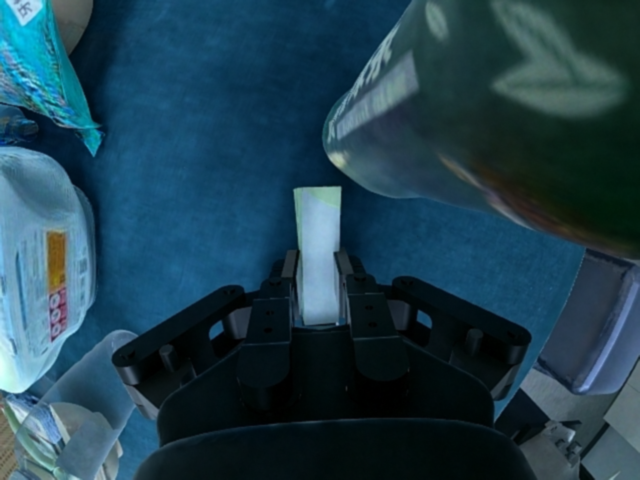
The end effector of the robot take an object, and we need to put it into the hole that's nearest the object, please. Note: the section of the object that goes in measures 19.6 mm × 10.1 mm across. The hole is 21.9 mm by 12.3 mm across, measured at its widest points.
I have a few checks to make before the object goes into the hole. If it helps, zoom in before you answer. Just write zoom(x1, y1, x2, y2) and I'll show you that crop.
zoom(220, 180, 390, 350)
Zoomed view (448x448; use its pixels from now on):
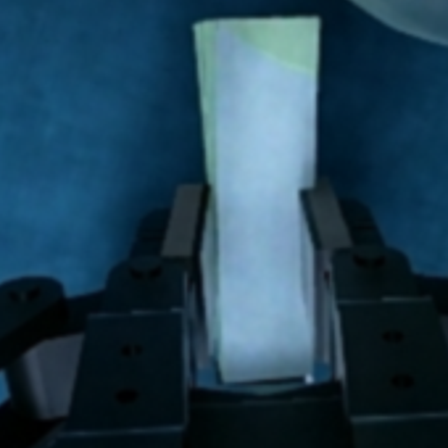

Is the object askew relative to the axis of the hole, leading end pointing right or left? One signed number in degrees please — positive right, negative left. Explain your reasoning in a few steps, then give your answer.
Leading end at (264, 371)
50 mm back along its center line: (261, 144)
If it were straight, that would be at (263, 144)
The difference has a component of 2.4 px left
At about 5.05 px/mm, that's 2.4 / 5.05 = 0.5 mm
Its back end leans asin(0.5 / 50) = 1° that way, so its leading end points right
Final answer: 1

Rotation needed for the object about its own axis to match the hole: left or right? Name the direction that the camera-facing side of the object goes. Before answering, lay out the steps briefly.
Across its leading end, its midline runs from (220, 374) to (308, 367)
Matched to the hole, that would run from (220, 372) to (309, 369)
So it's rolled about 5° right
Final answer: Left

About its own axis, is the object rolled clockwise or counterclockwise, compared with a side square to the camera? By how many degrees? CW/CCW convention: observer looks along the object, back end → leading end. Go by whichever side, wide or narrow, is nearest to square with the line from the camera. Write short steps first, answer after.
Across its leading end, its midline runs from (220, 374) to (308, 367)
Square to the camera, that would run from (220, 371) to (309, 370)
So it's rolled about 8° counterclockwise
Final answer: Counterclockwise, 8°

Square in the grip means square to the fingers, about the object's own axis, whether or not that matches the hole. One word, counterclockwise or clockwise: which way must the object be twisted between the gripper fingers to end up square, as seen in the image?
clockwise

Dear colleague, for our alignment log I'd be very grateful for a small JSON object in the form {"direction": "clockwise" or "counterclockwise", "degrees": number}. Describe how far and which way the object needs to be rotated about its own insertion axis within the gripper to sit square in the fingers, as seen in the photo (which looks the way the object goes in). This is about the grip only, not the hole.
{"direction": "clockwise", "degrees": 7}

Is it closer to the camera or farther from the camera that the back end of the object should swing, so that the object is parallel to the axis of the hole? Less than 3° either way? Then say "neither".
neither

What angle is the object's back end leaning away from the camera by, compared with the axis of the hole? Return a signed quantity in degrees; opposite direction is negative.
1

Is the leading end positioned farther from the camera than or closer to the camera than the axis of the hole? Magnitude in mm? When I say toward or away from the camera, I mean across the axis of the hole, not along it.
Closer, 7.4 mm

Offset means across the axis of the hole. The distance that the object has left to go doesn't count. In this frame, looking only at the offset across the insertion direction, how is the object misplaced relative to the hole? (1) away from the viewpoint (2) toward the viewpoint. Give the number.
2

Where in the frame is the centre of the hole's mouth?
(262, 371)

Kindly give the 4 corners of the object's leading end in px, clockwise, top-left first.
(218, 364), (304, 357), (313, 377), (222, 384)

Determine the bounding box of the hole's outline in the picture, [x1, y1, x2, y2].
[214, 357, 313, 385]

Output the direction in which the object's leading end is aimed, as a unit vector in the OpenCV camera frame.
[0.01, 0.98, 0.20]

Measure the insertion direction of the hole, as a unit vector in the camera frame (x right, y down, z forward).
[0.00, 0.98, 0.21]

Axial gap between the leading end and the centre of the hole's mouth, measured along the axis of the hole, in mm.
4.0 mm

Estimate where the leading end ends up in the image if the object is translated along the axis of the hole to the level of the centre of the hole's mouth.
(265, 386)

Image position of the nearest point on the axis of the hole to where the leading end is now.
(262, 355)
